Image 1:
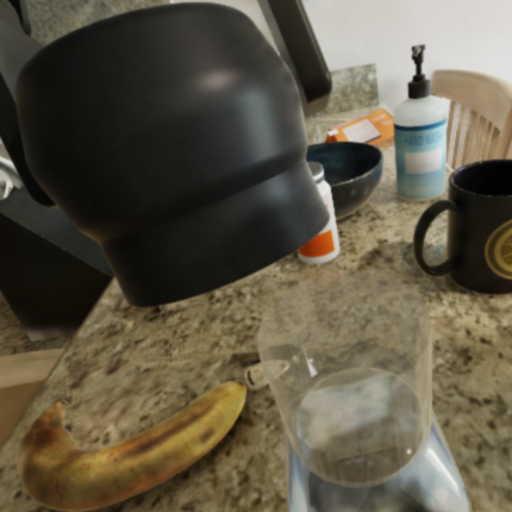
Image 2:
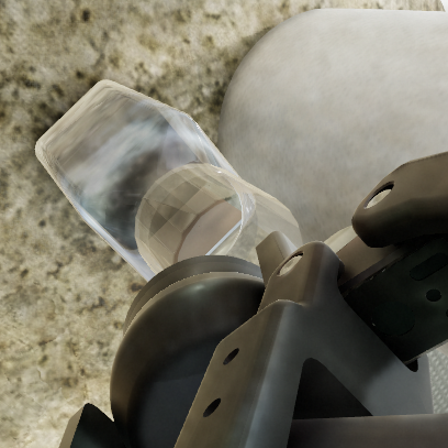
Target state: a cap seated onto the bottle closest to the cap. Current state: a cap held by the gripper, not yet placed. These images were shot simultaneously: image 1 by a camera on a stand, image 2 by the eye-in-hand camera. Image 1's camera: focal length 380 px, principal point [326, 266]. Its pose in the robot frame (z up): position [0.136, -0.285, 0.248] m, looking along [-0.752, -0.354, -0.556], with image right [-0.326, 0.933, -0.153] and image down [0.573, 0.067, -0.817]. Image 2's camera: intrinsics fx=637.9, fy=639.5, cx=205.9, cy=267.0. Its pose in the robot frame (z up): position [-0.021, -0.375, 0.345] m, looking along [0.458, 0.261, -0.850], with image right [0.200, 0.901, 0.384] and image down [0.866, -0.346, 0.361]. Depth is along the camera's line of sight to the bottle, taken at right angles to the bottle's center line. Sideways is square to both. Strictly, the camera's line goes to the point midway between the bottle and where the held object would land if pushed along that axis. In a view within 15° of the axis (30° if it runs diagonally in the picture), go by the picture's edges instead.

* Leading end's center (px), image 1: [232, 251]
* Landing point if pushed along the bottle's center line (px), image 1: [257, 323]
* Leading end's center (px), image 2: [211, 339]
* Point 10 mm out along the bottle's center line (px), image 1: [336, 287]
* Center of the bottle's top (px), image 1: [341, 318]
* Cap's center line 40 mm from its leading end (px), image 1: [146, 66]
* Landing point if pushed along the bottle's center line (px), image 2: [182, 304]
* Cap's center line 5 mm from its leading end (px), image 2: [213, 346]
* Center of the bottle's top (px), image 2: [242, 264]
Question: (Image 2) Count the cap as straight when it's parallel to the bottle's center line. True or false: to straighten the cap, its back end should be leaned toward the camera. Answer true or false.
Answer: false
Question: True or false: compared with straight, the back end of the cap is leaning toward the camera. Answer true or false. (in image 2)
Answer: true
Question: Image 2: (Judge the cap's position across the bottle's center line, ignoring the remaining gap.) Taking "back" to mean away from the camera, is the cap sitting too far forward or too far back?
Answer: too far forward
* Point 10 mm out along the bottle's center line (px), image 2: [257, 276]
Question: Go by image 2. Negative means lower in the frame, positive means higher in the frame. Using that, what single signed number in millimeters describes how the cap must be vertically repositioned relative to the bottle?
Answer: +22 mm
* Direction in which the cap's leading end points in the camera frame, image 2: [-0.11, -0.30, 0.95]
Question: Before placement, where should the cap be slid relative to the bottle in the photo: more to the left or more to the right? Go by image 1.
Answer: It should be slid more to the right.
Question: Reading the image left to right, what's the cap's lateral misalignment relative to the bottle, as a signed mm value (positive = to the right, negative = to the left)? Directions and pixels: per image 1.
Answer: -21 mm
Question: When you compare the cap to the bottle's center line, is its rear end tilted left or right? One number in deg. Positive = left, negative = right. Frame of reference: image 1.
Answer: 8
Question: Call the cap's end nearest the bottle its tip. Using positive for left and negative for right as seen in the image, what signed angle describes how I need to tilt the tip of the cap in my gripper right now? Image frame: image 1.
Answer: 8°
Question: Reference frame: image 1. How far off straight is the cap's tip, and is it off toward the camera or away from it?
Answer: 15°, toward the camera
